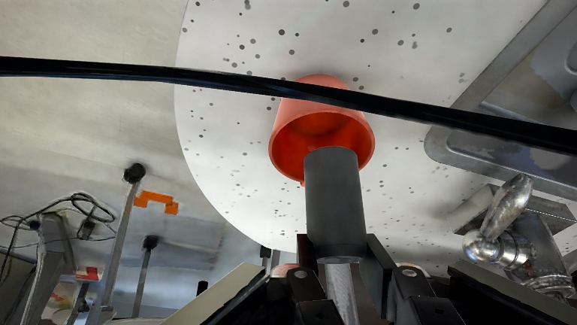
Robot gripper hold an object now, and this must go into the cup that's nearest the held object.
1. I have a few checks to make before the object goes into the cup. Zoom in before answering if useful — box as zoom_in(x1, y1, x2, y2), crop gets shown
zoom_in(200, 80, 440, 320)
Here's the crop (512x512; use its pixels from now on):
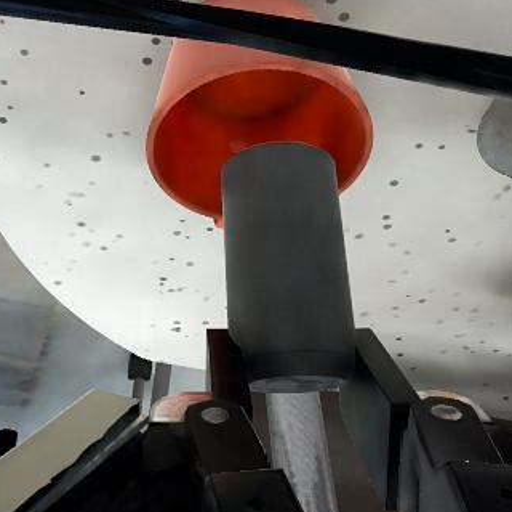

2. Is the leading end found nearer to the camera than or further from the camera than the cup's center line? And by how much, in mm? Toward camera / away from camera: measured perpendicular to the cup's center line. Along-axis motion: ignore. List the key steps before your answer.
Leading end at (276, 163), cup at (258, 153)
Gap along the axis ≈ 4.9 mm
Pushed straight in, it lands at (275, 149)
Its miss has a component of 1.7 px nearer to the camera
Scale that way ≈ 2.75 px/mm
Offset = 1.7 / 2.75 = 0.6 mm
=> 0.6 mm nearer

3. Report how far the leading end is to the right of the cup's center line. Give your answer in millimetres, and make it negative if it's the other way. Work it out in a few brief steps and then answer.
Leading end at (276, 163), cup at (258, 153)
Gap along the axis ≈ 4.9 mm
Pushed straight in, it lands at (275, 149)
Its miss has a component of 16.5 px to the right
Scale that way ≈ 3.98 px/mm
Offset = 16.5 / 3.98 = 4.1 mm
=> 4.1

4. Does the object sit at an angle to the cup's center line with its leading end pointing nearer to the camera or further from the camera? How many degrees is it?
16° nearer

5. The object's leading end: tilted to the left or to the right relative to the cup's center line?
Right

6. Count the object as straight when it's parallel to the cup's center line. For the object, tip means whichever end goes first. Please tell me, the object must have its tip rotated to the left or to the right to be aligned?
To the left.

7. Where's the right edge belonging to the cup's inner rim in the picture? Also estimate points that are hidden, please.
(366, 140)

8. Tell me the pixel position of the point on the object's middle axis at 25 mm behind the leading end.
(284, 259)

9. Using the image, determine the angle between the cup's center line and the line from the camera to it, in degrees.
46

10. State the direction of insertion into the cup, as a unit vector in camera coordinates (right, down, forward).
[-0.01, -0.74, 0.67]

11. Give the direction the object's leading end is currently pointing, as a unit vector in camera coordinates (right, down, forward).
[-0.02, -0.90, 0.43]
